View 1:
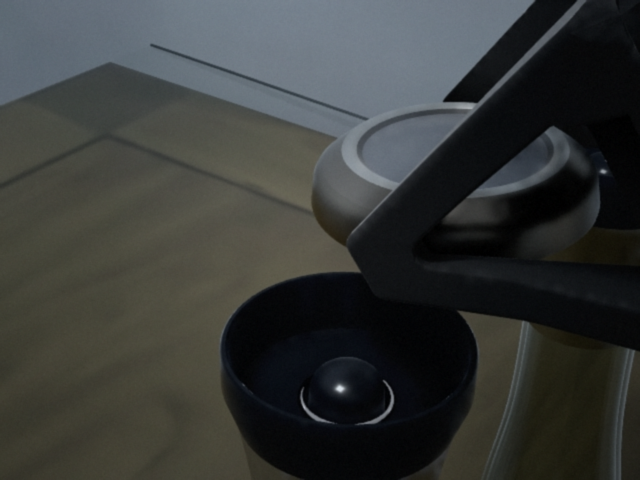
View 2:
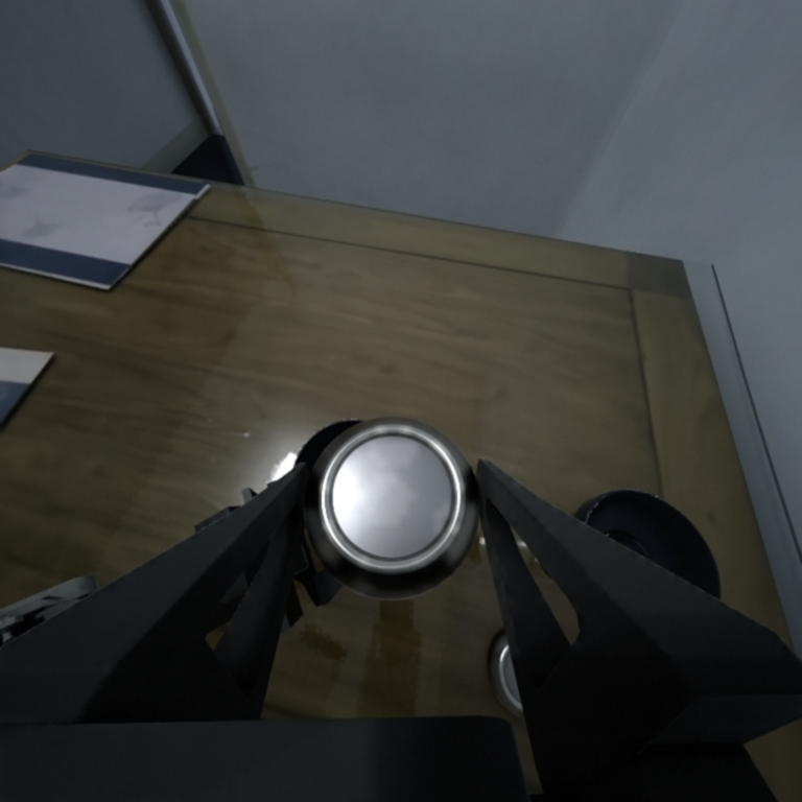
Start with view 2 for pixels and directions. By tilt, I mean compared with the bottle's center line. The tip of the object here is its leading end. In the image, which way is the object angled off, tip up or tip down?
Tip down
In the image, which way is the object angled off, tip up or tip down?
Tip down
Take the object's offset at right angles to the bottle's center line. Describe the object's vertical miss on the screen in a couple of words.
Too far down
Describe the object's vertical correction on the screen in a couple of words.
Move it up
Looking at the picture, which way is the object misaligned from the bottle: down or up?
Down
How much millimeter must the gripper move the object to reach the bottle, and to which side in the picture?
21.5 mm to the left
